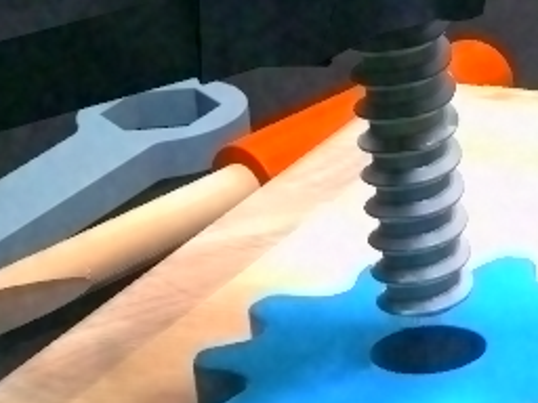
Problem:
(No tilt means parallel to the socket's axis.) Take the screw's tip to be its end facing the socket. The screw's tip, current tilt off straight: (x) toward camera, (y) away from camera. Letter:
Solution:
y
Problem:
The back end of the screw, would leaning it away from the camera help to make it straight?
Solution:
Yes
